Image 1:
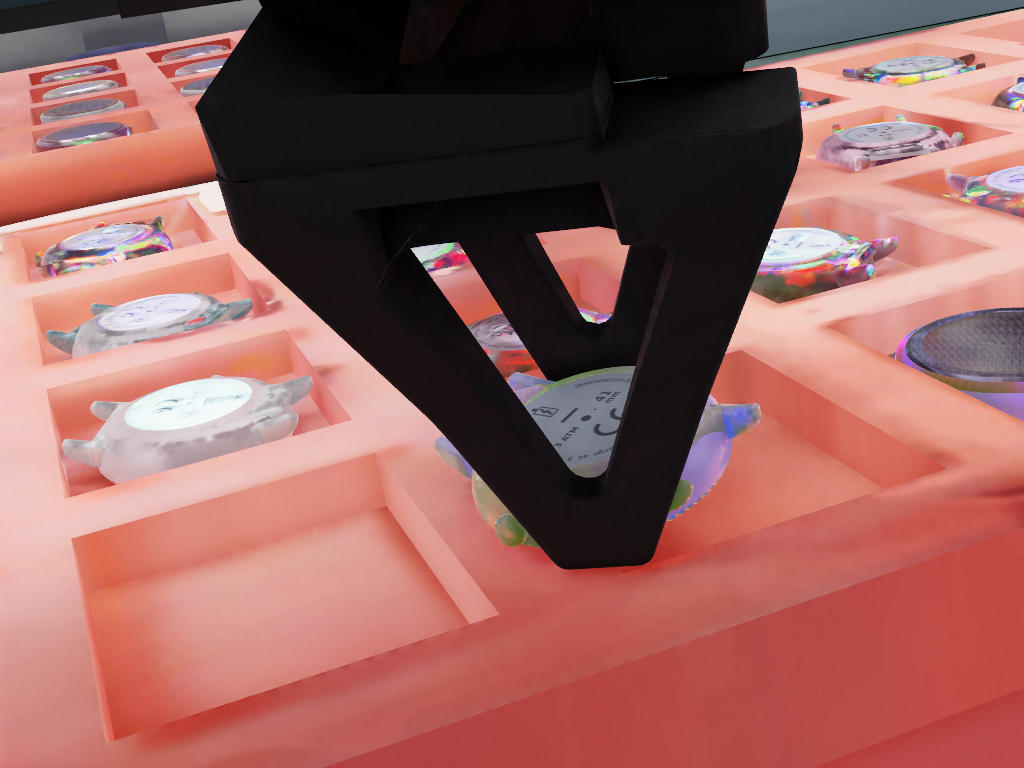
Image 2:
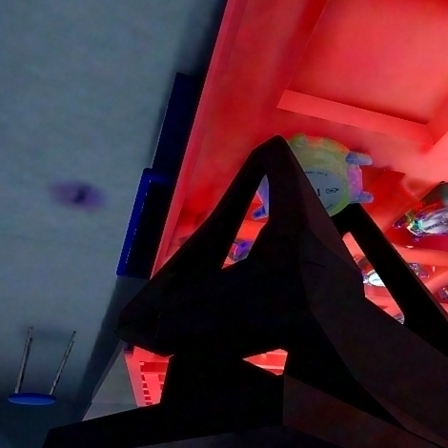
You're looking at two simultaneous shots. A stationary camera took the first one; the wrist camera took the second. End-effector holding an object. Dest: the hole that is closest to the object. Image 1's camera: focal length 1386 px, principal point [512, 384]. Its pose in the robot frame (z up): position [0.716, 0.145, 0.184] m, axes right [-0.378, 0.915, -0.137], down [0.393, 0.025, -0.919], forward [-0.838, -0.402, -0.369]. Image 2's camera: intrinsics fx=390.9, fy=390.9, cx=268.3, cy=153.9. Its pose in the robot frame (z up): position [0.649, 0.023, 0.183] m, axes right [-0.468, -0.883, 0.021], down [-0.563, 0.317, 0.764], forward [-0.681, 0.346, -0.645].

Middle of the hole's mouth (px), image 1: [690, 444]
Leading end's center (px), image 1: [604, 474]
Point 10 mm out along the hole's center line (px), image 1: [685, 392]
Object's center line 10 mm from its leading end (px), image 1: [589, 423]
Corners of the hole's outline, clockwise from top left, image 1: [471, 424], [741, 349], [952, 468], [620, 575]
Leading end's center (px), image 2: [306, 174]
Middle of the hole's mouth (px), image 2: [309, 196]
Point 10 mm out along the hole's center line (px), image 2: [311, 215]
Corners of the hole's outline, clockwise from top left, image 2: [259, 142], [407, 173], [345, 235], [223, 217]
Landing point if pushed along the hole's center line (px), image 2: [305, 165]
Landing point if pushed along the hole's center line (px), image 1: [608, 500]
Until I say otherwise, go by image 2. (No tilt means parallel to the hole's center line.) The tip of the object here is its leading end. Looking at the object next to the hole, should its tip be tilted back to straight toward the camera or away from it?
Its tip should be tilted back toward the camera.
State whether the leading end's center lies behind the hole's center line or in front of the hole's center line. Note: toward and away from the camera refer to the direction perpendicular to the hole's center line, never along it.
In front
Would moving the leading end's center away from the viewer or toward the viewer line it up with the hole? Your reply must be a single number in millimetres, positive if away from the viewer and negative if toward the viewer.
23.6
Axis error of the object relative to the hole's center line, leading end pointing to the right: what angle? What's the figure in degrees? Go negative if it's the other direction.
-2
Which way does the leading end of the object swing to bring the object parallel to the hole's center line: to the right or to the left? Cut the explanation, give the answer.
Right
